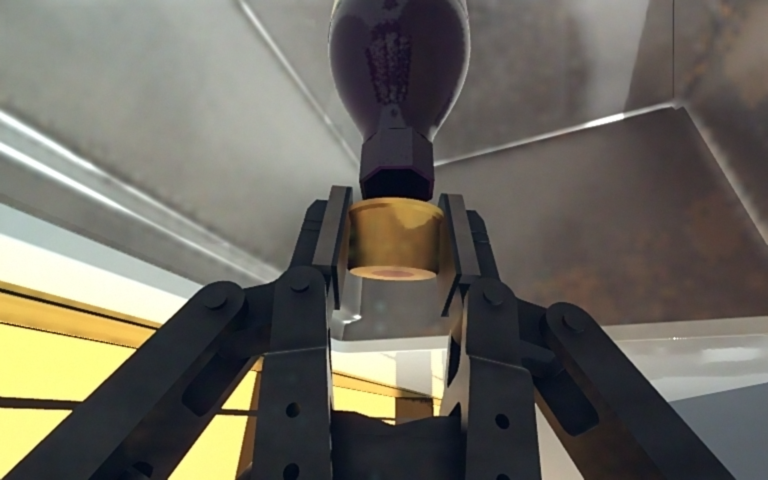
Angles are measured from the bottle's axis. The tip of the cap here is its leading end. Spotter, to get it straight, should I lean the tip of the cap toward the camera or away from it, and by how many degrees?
Away from the camera, 14°
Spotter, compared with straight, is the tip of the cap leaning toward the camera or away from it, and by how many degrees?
Toward the camera, 14°
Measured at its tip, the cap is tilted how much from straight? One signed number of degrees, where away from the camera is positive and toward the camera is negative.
-14°
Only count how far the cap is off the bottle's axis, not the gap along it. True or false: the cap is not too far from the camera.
False
